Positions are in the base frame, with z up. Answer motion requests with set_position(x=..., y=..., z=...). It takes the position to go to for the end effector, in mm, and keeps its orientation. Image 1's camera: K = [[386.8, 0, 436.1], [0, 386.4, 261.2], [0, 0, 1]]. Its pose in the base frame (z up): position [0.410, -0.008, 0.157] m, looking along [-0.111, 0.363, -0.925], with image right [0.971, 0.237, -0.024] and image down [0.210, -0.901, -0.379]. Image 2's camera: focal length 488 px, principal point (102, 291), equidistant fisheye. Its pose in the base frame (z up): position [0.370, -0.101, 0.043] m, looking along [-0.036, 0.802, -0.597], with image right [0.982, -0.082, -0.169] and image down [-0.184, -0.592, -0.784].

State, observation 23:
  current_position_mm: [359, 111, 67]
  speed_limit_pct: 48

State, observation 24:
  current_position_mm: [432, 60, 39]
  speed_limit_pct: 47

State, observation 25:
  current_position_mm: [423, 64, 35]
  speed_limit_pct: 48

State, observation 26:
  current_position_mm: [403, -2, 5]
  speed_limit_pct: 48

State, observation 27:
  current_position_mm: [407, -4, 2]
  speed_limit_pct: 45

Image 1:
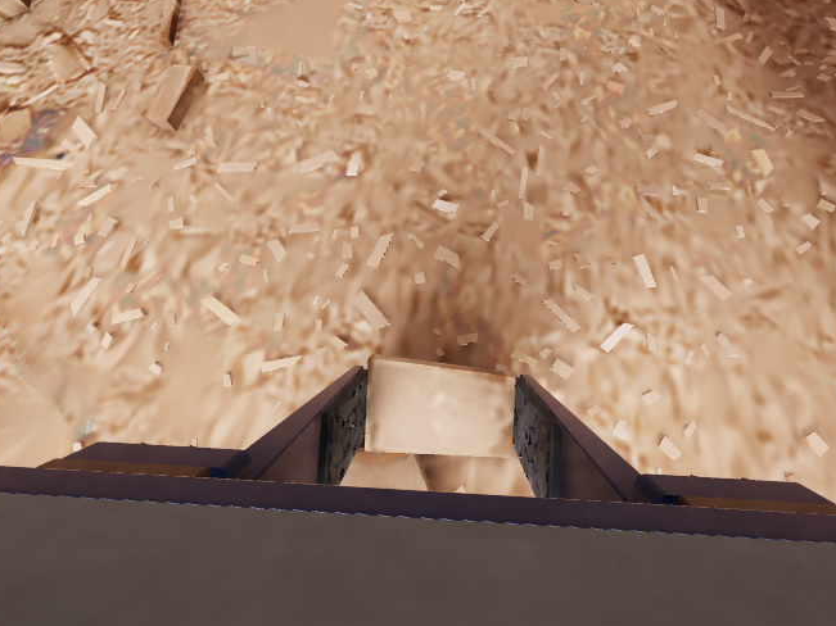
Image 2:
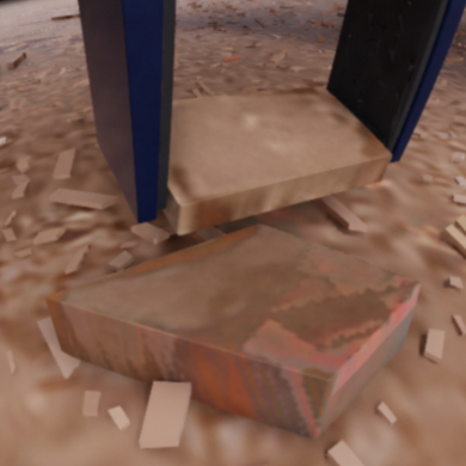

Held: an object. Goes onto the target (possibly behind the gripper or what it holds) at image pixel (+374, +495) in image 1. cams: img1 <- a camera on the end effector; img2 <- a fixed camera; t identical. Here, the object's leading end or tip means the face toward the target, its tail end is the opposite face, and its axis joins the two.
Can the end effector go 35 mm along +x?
set_position(x=442, y=-4, z=2)
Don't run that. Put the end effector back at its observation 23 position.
set_position(x=359, y=111, z=67)
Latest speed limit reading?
45%
